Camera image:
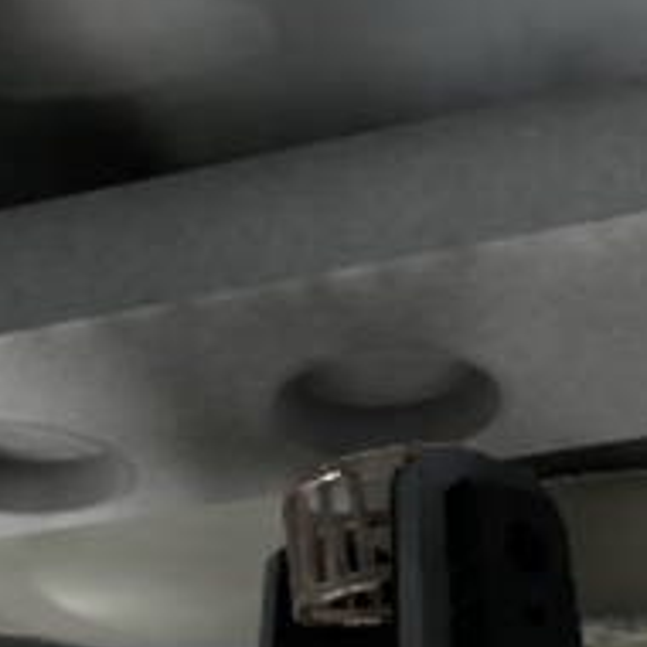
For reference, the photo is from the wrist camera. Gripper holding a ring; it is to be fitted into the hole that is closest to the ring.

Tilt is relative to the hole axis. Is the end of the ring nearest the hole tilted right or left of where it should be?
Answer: left
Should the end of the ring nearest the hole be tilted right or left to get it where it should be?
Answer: right
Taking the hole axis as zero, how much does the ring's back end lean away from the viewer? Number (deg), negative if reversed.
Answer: 5
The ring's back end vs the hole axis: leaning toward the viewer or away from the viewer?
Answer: Away
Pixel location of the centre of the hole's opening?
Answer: [386, 410]
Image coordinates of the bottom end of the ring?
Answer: [387, 482]
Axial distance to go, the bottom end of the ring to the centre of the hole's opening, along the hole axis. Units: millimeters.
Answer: 12 mm
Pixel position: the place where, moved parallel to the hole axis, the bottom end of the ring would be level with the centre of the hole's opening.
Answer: [384, 416]
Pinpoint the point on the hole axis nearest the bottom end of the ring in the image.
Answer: [390, 477]
